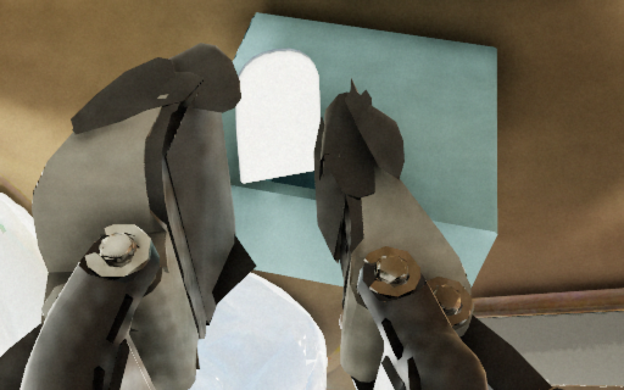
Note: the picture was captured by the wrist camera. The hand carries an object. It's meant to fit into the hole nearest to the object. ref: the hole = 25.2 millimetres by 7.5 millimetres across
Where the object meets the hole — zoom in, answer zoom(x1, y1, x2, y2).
zoom(140, 30, 430, 320)
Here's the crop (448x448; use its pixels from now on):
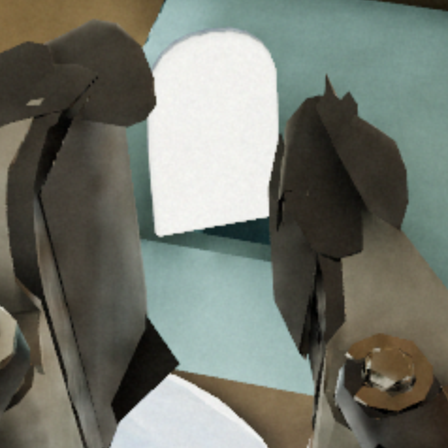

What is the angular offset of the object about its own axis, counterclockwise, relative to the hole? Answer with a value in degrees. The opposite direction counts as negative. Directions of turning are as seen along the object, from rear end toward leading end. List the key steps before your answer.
Across its leading end, its midline runs from (155, 233) to (273, 212)
Matched to the hole, that would run from (157, 212) to (275, 232)
So it's rolled about 26° counterclockwise
Final answer: 26

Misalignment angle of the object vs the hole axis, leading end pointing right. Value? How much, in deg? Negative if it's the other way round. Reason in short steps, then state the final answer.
Leading end at (215, 222)
30 mm back along its center line: (212, 74)
If it were straight, that would be at (212, 76)
The difference has a component of 1.0 px left
At about 7.45 px/mm, that's 1.0 / 7.45 = 0.1 mm
Its rear end leans asin(0.1 / 30) = 0° that way
Final answer: 0

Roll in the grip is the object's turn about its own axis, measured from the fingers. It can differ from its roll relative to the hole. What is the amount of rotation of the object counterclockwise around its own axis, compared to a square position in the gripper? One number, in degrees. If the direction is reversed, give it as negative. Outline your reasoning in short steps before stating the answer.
Across its leading end, its midline runs from (155, 233) to (273, 212)
Square in the fingers, that would run from (154, 222) to (276, 222)
So it's rolled about 14° counterclockwise
Final answer: 14
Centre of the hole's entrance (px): (268, 227)
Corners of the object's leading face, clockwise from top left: (154, 229), (272, 208), (275, 216), (156, 237)
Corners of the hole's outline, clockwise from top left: (198, 197), (348, 223), (341, 257), (187, 230)
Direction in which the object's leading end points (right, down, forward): [-0.03, 0.64, 0.77]
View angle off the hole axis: 41 degrees
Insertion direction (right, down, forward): [-0.03, 0.63, 0.78]
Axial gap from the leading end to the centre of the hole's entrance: 1.6 mm
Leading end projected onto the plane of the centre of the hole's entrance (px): (215, 229)
